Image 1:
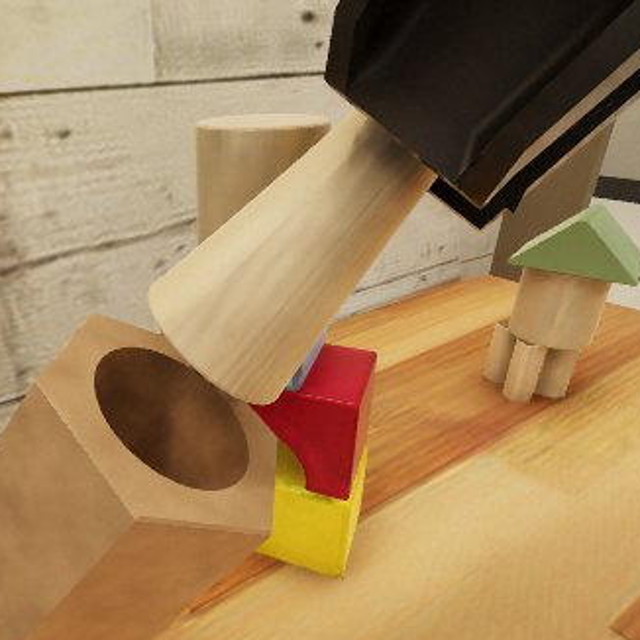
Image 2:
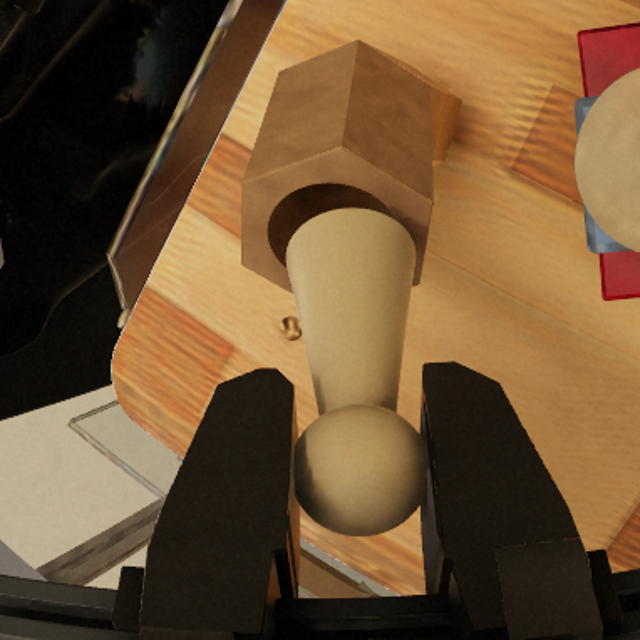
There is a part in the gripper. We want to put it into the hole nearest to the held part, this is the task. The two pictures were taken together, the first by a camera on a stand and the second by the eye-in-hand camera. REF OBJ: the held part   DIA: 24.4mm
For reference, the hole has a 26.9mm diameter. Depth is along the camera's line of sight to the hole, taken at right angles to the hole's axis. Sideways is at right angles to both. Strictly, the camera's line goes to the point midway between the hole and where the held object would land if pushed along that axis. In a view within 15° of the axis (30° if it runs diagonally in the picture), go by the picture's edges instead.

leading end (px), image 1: (213, 342)
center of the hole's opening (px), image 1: (175, 412)
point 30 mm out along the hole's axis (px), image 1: (309, 255)
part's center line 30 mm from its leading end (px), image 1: (366, 176)
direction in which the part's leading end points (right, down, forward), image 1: [-0.61, 0.68, 0.41]
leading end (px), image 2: (350, 256)
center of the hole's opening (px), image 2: (333, 237)
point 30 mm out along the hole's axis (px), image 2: (317, 341)
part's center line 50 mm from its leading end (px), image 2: (360, 475)
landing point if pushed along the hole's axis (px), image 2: (354, 224)
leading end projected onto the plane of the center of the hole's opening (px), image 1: (175, 388)
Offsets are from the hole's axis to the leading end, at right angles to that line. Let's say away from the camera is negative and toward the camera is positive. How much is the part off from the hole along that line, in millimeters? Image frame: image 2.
+4.0 mm
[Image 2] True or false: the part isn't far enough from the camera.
True
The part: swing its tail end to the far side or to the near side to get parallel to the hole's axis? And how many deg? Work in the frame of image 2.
near side, 1°
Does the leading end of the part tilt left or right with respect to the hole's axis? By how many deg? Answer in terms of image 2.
left, 6°
